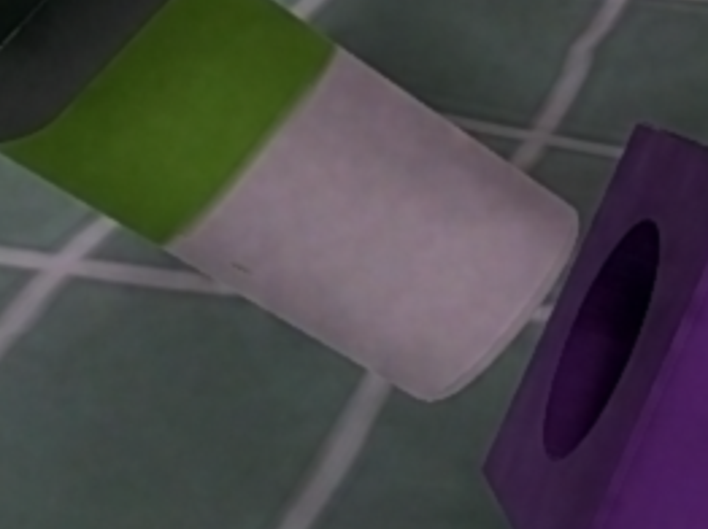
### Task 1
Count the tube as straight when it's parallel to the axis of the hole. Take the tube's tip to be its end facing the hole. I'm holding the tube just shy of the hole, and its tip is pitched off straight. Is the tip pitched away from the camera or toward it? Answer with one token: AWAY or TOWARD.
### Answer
AWAY
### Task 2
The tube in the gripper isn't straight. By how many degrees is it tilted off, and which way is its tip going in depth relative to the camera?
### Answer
2.6°, tip away from the camera
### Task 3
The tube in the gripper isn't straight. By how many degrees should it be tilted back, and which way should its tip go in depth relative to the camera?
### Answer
2.6°, tip toward the camera
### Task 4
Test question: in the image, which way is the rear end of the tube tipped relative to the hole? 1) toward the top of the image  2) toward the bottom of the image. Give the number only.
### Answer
1
